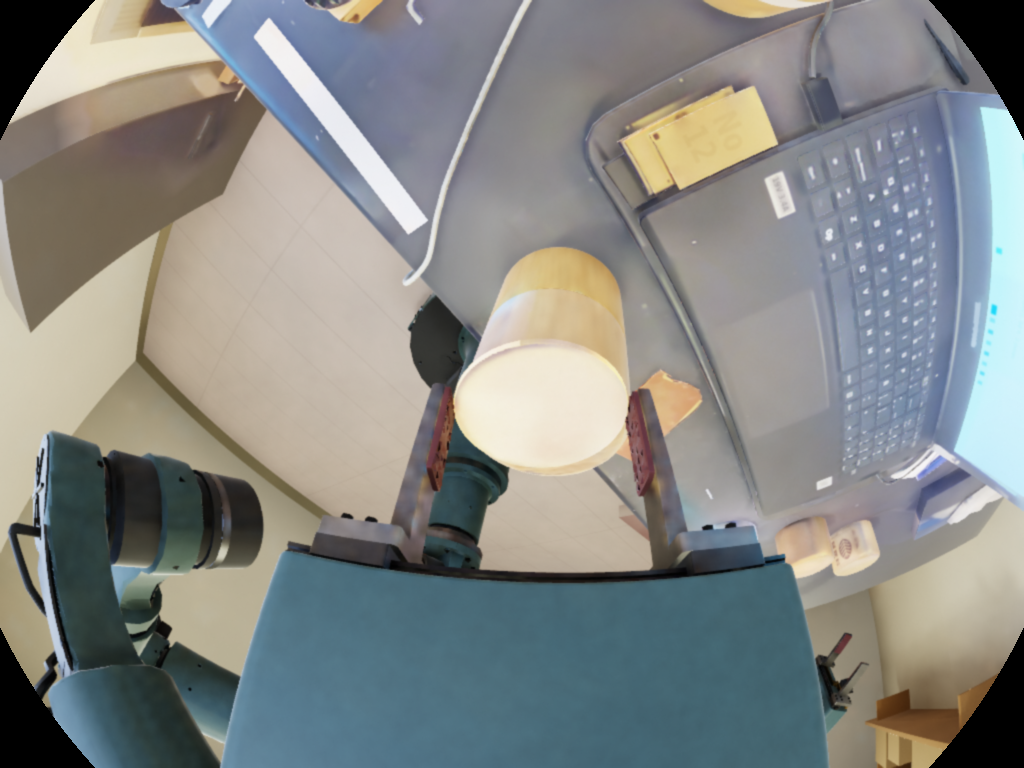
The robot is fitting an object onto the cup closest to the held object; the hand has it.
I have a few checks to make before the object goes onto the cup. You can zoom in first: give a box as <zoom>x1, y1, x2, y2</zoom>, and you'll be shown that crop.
<zoom>300, 200, 730, 630</zoom>
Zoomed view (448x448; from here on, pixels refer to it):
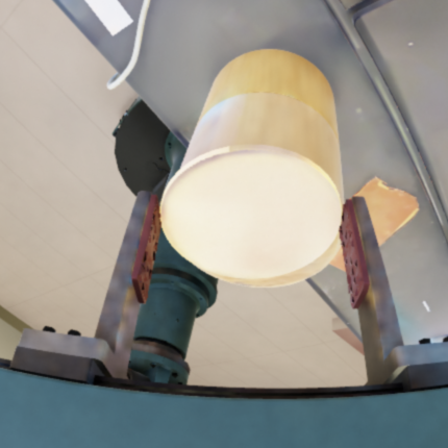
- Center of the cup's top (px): (252, 243)
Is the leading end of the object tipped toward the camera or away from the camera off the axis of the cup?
Away
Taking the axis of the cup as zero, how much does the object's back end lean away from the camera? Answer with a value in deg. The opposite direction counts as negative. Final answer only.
-1.9
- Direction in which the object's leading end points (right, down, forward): [0.05, -0.65, 0.75]
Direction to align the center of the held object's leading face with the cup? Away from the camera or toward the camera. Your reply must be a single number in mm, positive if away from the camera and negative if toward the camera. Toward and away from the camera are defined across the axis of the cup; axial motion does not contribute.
25
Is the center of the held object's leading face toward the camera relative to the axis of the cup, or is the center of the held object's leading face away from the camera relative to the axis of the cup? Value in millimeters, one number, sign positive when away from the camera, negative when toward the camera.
-25
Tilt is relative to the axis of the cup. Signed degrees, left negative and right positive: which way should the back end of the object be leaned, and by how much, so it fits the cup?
-6.3°
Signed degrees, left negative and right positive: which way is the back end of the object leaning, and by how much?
+6.3°
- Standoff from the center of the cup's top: 9 mm
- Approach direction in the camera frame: [0.17, -0.67, 0.73]
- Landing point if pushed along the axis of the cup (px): (253, 203)
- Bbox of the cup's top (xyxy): [175, 182, 332, 288]
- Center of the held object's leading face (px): (251, 218)
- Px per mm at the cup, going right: 2.2
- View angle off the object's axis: 44.7 deg
